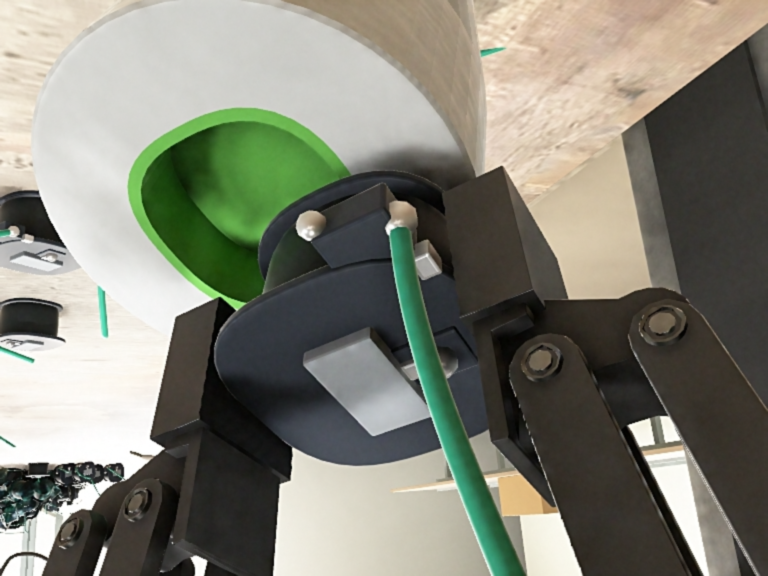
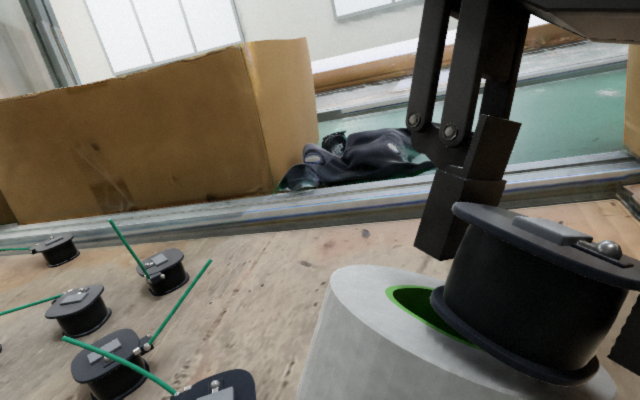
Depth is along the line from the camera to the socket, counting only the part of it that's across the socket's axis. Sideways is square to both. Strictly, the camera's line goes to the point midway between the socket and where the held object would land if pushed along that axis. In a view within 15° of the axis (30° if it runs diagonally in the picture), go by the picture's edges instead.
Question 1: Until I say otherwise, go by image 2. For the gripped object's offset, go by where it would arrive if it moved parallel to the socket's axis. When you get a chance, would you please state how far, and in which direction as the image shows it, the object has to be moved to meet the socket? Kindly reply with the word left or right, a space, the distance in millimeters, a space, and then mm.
left 11 mm
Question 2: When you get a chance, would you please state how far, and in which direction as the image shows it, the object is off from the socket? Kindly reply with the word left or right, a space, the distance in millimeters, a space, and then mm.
right 11 mm
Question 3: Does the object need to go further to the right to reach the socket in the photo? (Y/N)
N
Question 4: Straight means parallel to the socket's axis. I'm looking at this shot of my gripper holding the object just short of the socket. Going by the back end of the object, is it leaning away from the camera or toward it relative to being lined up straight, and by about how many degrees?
Toward the camera, 6°
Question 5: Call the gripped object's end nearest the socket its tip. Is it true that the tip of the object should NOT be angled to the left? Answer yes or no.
yes
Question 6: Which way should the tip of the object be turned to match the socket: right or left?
Right
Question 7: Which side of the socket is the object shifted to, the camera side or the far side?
The camera side, 16 mm.
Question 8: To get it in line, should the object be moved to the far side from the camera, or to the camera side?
To the far side from the camera, 16 mm.
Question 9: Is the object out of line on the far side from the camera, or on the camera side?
On the camera side, 16 mm.
